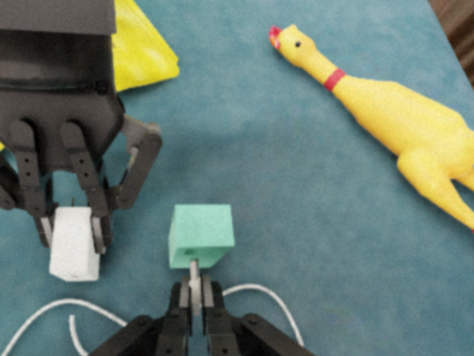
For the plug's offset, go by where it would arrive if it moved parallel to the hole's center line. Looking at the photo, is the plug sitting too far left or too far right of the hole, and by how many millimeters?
Too far right, 1.7 mm

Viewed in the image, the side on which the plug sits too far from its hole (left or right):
Right

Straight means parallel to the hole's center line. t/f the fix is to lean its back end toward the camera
true

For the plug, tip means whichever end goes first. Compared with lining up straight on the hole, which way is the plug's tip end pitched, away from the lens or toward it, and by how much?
Toward the lens, 20°
